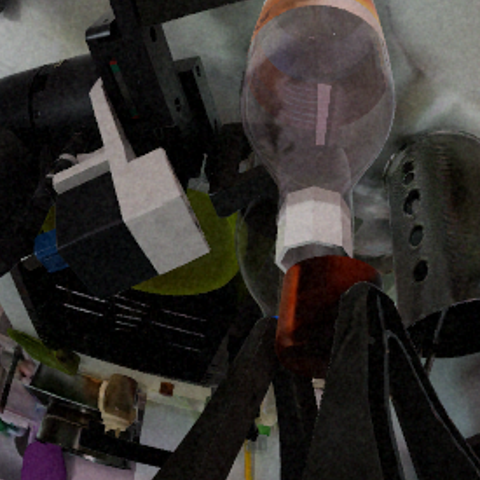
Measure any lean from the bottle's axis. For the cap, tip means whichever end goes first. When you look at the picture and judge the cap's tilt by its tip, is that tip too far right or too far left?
The tip is too far right.

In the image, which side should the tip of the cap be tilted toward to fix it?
Left

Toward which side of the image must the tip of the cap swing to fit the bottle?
Left

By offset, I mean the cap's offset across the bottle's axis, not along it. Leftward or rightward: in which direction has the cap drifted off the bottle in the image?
Rightward

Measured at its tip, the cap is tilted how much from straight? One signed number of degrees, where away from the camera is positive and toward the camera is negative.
+4°

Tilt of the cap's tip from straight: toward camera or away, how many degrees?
Away, 4°
